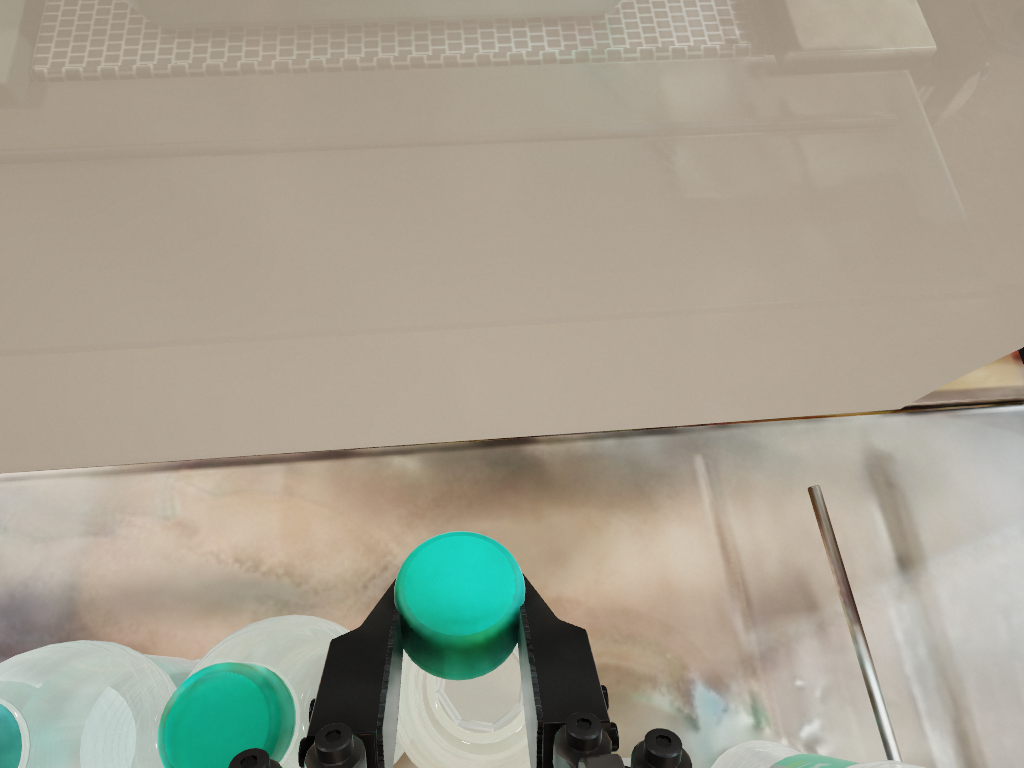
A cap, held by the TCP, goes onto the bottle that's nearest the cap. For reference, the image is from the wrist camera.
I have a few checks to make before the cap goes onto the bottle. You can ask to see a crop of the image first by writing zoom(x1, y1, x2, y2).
zoom(270, 428, 610, 768)
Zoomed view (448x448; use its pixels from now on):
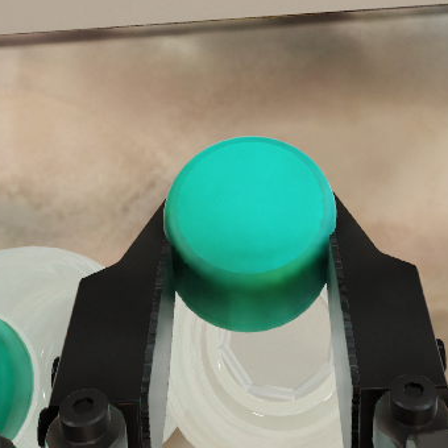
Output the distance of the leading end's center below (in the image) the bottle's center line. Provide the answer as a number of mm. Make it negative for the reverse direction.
-13.6
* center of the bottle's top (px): (280, 331)
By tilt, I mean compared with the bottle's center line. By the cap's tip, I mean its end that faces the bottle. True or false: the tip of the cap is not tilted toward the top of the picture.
True
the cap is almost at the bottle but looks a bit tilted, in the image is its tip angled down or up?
its tip is angled down.
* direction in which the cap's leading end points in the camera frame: [-0.05, 0.71, 0.71]
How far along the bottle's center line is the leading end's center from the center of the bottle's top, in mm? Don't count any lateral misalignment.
Can't tell exactly from nearly end-on: about 1 to 23 mm. A side view would help.
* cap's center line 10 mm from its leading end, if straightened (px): (248, 247)
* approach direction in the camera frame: [-0.04, 0.39, 0.92]
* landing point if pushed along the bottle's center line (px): (252, 259)
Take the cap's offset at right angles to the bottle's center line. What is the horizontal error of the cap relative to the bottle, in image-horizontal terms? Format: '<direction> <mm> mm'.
left 6.0 mm
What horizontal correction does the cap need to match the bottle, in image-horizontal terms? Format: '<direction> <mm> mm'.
right 6.0 mm
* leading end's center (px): (250, 252)
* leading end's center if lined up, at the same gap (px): (281, 329)
